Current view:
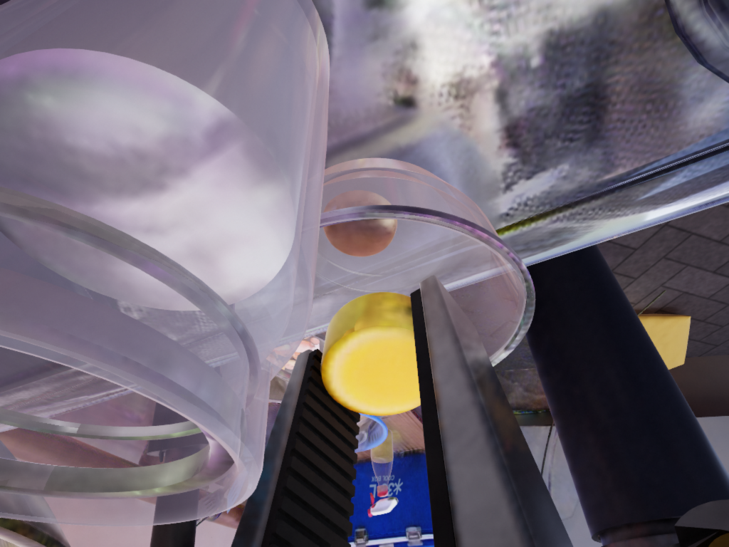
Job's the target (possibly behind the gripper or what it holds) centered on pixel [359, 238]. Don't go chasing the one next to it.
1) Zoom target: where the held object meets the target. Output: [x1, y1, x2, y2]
[210, 210, 500, 500]
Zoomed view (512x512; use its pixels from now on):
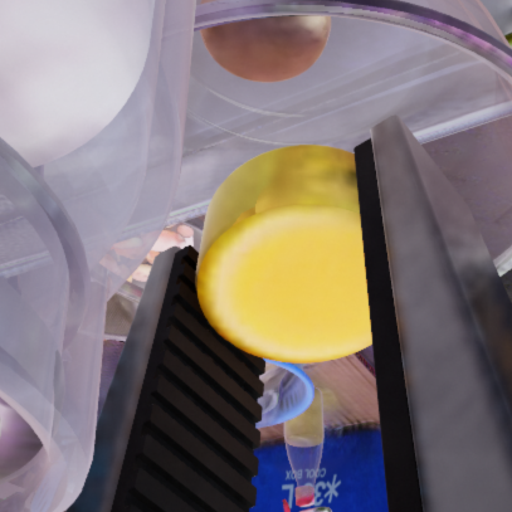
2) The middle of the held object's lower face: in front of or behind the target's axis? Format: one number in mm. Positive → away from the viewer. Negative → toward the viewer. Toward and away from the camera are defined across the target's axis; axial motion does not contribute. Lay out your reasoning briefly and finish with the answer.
Leading end at (303, 225), target at (263, 50)
Gap along the axis ≈ 32.1 mm
Pushed straight on, it lands at (298, 83)
Its miss has a component of 33.5 px away from the viewer
Scale that way ≈ 3.96 px/mm
Offset = 33.5 / 3.96 = 8.5 mm
Answer: 8.5
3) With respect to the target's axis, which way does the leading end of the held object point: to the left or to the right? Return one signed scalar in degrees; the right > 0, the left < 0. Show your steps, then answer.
Leading end at (303, 225)
10 mm back along its center line: (306, 271)
If it were straight, that would be at (305, 282)
The difference has a component of 0.7 px to the right
At about 6.8 px/mm, that's 0.7 / 6.8 = 0.1 mm
Its back end leans asin(0.1 / 10) = 1° that way, so its leading end points to the left
Answer: -1
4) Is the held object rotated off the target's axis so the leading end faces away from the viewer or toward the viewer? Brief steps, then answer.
If it were straight, the held object would be seen about 56° from end-on
It's seen about 41° from end-on
Its back end leans 56 - 41 = 15° toward the viewer, so its leading end points away from the viewer
Answer: Away
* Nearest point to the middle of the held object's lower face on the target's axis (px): (262, 194)
